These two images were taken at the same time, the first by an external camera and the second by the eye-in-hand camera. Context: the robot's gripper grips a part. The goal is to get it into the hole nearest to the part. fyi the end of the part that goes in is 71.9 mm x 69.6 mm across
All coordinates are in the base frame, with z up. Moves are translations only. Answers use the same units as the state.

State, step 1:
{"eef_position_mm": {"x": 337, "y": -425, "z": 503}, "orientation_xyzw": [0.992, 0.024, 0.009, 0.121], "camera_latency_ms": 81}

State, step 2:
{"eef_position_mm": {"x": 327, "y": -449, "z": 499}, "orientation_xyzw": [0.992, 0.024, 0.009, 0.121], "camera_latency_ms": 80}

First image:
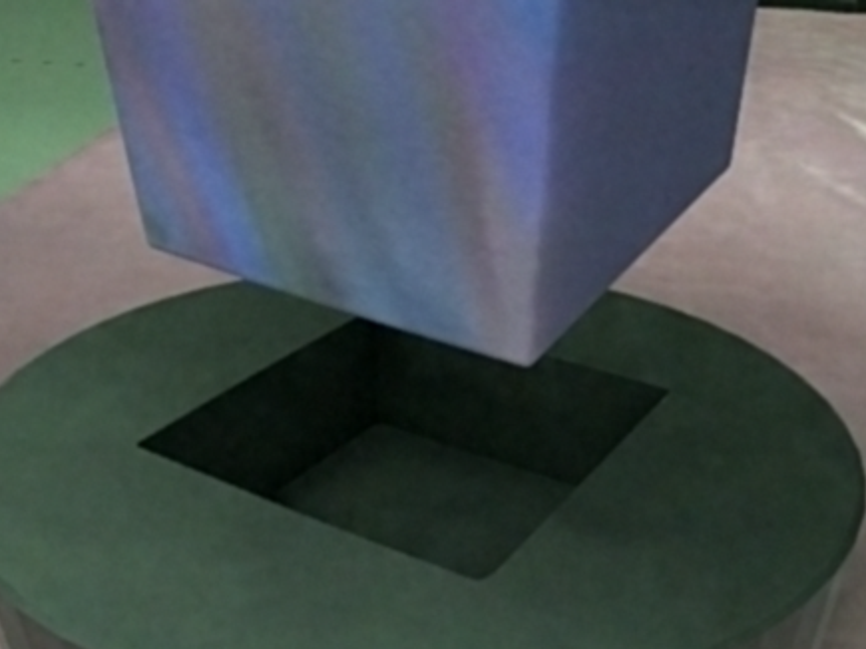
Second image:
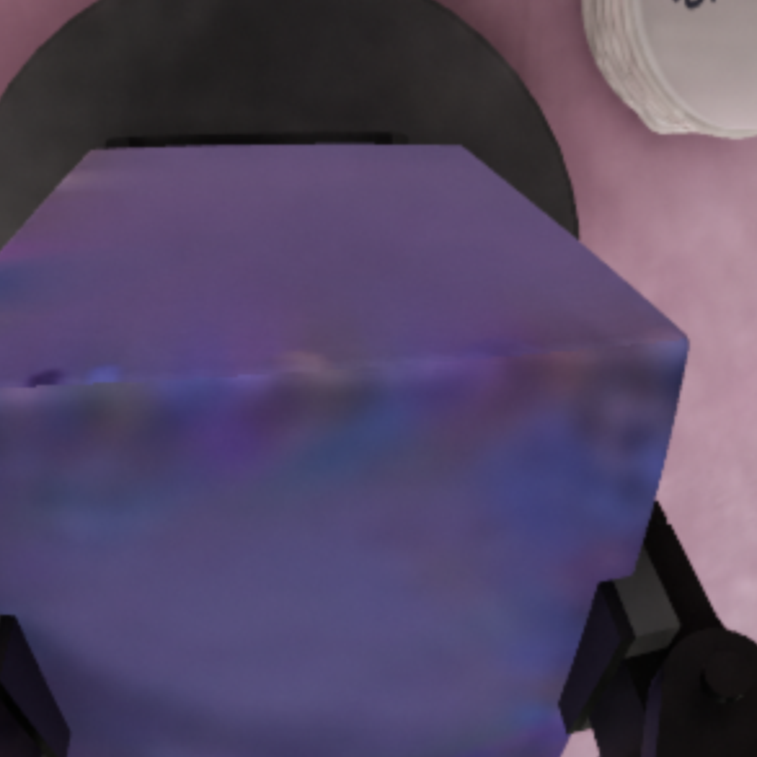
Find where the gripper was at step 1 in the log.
{"x": 337, "y": -425, "z": 503}
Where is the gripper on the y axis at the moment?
-449 mm
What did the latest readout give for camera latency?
80 ms
